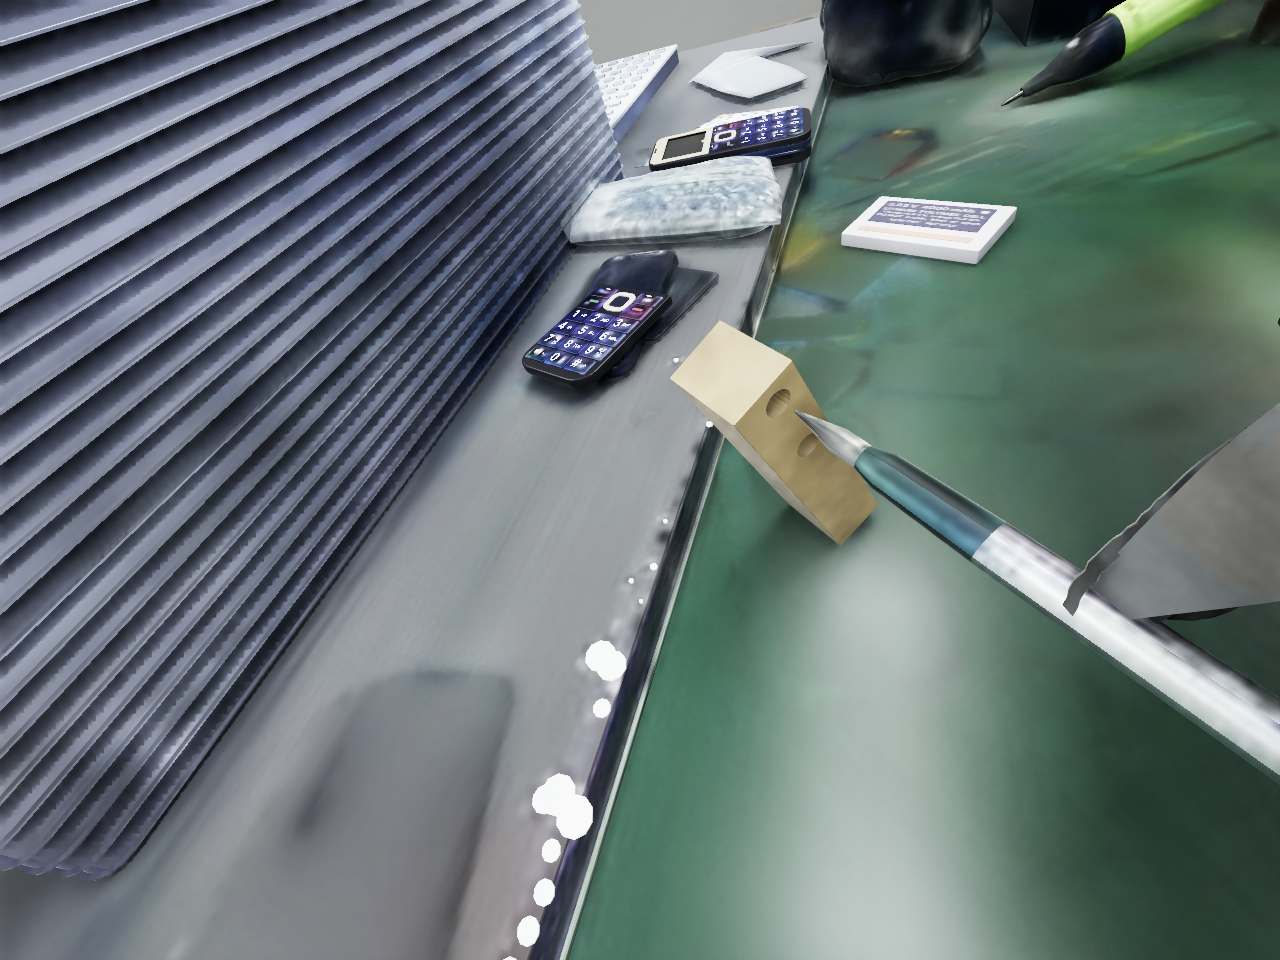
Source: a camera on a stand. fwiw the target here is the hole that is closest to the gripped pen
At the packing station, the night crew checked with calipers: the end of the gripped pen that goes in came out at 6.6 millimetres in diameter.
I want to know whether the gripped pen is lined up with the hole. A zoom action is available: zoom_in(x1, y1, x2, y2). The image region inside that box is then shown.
zoom_in(710, 370, 890, 550)
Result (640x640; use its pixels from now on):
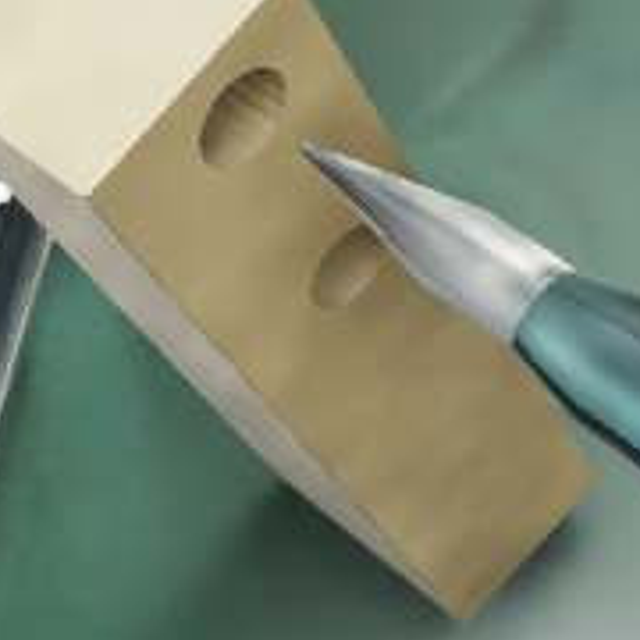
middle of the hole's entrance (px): [243, 119]
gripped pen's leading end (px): [305, 147]
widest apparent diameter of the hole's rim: 118 px
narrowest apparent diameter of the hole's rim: 66 px
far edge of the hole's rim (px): [271, 136]
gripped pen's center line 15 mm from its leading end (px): [461, 254]
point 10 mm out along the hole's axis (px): [339, 181]
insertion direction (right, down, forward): [-0.52, -0.54, 0.66]
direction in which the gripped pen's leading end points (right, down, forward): [-0.56, -0.58, 0.60]
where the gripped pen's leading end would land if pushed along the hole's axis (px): [268, 124]
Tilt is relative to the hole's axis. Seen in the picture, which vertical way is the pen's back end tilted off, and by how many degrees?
Down, 2°
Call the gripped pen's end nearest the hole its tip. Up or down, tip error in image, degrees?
Up 2°
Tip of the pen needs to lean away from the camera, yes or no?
Yes
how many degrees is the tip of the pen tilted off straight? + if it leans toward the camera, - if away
+5°
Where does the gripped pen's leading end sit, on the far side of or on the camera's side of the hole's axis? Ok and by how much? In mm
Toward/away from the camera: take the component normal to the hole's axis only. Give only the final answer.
3 mm to the far side
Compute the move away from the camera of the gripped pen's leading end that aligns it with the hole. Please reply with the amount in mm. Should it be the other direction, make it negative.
-3
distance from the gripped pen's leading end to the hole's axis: 3 mm
